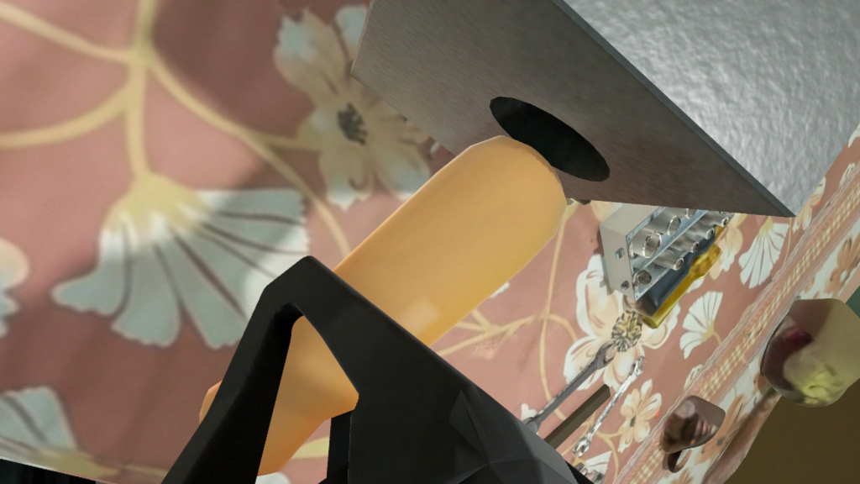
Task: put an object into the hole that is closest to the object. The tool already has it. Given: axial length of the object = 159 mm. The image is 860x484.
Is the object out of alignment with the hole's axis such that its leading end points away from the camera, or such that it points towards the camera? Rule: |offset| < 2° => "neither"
neither

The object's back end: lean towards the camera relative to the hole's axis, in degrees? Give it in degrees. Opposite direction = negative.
0

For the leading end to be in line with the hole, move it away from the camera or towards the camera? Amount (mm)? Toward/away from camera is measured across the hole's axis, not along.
away, 8 mm

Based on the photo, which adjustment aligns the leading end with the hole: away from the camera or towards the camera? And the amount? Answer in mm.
away, 8 mm

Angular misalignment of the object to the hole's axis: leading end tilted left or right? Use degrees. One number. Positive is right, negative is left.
13

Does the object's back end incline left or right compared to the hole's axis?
left

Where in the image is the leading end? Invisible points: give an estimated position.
x=540, y=164

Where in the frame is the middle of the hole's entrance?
x=547, y=141

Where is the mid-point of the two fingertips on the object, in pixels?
x=328, y=302

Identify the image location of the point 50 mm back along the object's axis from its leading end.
x=380, y=311

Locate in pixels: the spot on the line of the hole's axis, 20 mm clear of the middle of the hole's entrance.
x=501, y=207

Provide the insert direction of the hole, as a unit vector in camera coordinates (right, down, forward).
[0.57, -0.82, 0.02]

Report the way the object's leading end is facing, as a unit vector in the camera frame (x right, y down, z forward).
[0.74, -0.67, -0.01]

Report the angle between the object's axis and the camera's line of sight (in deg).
75°

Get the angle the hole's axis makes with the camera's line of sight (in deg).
72°

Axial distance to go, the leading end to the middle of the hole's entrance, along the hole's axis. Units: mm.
8 mm

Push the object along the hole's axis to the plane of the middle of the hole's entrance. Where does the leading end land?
x=560, y=136

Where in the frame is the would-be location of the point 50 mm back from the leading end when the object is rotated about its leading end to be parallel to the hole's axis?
x=417, y=345
